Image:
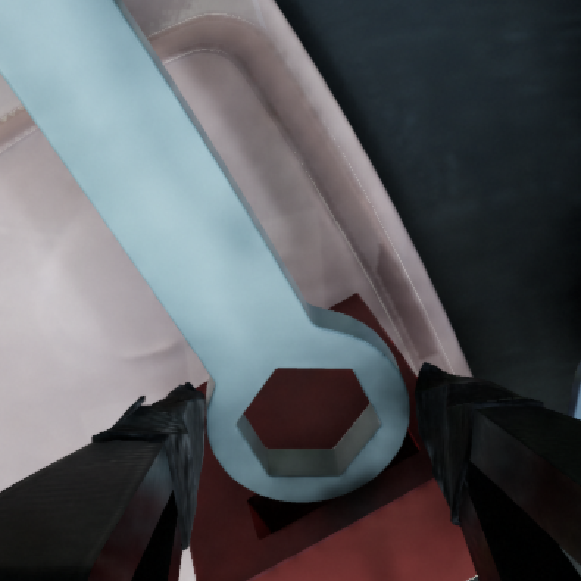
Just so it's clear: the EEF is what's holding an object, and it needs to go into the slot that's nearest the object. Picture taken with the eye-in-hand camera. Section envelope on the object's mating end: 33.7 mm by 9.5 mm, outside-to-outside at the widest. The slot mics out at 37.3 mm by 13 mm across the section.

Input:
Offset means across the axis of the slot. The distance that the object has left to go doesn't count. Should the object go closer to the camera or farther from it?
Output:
Farther

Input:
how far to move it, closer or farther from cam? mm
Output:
farther, 4.1 mm

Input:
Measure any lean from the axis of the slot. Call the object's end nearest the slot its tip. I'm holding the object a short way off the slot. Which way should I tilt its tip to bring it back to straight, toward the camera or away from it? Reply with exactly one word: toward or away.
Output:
away

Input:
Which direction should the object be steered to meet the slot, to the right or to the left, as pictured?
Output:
It should be steered to the left.

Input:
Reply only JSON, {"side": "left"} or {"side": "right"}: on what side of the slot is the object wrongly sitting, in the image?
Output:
{"side": "right"}

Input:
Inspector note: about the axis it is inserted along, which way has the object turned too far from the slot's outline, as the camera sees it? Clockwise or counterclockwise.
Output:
clockwise

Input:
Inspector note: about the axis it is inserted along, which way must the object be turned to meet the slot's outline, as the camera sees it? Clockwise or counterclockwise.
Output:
counterclockwise
